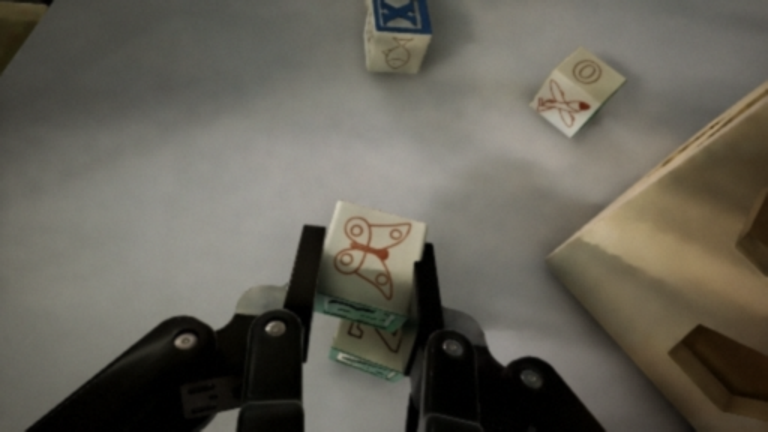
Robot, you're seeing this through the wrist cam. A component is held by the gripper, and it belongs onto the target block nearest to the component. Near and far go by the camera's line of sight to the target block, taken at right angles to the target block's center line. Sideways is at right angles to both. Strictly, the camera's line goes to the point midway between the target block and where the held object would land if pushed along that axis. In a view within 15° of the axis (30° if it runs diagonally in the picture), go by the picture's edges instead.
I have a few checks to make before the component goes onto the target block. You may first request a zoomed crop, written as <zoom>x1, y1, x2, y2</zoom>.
<zoom>250, 182, 500, 432</zoom>
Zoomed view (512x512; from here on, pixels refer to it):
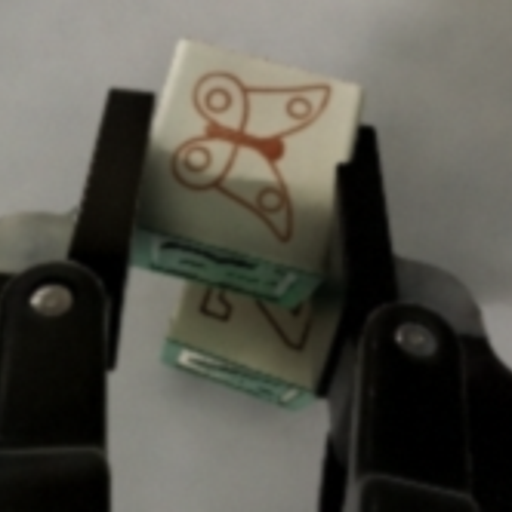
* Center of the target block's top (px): (273, 283)
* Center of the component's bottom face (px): (232, 203)
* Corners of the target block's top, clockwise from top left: (223, 177), (375, 232), (328, 399), (162, 339)
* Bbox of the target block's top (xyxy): [162, 177, 375, 399]
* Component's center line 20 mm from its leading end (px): (245, 170)
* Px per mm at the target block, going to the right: 5.7
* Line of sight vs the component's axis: 16 degrees
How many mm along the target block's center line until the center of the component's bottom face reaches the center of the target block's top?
Hard to tell when looking along the axis: probably 1 to 19 mm. A side view would help.
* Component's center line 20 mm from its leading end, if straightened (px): (245, 166)
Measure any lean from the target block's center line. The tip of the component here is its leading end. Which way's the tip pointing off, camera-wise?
Away from the camera.
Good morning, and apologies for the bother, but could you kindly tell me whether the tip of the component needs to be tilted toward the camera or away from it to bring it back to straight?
Toward
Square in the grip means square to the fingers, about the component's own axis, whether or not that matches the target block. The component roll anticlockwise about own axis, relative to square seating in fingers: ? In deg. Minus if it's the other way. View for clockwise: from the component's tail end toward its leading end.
-8
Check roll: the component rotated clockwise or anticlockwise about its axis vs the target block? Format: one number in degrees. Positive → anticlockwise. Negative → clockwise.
+5
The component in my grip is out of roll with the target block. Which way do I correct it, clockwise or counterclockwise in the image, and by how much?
Clockwise, by 5°.
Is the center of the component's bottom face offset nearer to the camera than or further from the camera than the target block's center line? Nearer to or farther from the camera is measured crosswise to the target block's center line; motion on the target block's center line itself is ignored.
Further
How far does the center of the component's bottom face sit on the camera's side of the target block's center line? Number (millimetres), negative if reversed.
-7.8
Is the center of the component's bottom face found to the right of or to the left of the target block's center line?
Left
